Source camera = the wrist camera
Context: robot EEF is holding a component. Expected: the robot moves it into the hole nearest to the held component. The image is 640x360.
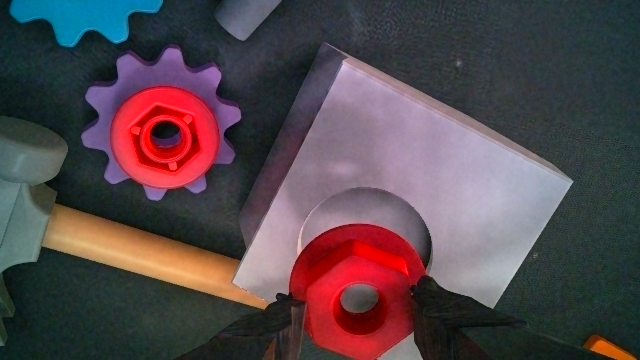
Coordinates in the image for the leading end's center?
(358, 288)

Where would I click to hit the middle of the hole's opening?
(364, 253)

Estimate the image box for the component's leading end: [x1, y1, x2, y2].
[289, 222, 427, 351]

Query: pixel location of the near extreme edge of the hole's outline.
(373, 187)

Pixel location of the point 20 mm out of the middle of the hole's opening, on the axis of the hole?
(360, 277)

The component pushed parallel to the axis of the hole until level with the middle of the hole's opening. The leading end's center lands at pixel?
(363, 254)

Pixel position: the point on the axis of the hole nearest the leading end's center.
(359, 286)

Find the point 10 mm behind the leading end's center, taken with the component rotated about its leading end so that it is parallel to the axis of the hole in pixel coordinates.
(355, 304)

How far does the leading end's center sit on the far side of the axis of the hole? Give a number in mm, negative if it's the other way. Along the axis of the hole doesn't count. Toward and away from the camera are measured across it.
0.5

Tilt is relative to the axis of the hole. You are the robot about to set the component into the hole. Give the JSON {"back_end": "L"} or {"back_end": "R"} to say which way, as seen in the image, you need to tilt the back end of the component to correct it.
{"back_end": "L"}

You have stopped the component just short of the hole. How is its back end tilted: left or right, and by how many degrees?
Right, 6°
